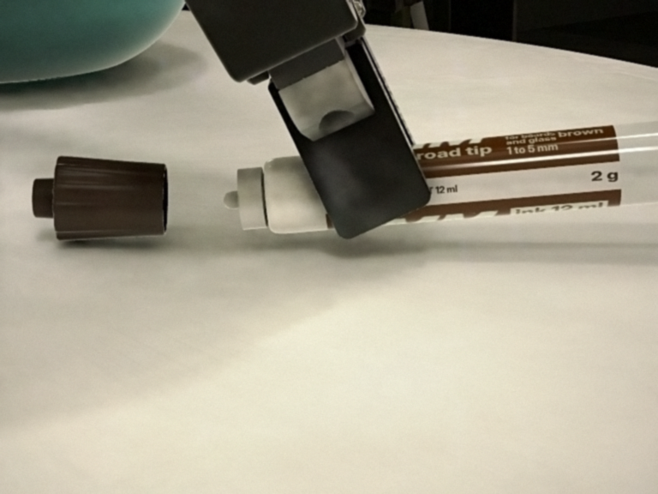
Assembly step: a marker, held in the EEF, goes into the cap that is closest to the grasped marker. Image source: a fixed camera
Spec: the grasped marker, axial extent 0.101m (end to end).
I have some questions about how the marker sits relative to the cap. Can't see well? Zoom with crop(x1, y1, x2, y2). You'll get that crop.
crop(140, 110, 360, 330)
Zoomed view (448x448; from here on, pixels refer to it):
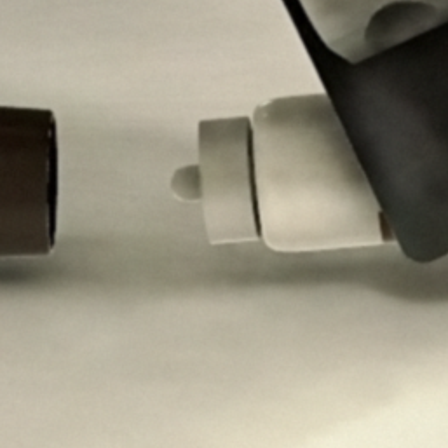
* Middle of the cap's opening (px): x=52, y=183
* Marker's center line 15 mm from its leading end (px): x=307, y=172
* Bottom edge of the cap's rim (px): x=51, y=250
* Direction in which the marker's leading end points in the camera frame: [-1.00, 0.09, 0.04]
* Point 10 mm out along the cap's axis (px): x=144, y=184
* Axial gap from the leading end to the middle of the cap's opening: 12.7 mm
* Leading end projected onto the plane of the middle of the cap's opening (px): x=52, y=183
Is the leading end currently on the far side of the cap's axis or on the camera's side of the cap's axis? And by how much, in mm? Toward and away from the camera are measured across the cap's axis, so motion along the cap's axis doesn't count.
Unclear from this view: somewhere between 5.0 mm to the camera's side and 7.0 mm to the far side. A closer look or another angle would help.
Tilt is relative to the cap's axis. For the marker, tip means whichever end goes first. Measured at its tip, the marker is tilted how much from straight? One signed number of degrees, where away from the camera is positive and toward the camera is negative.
+3°
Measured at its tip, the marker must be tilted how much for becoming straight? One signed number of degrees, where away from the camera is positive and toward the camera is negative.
-3°
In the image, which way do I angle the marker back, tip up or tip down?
Tip up
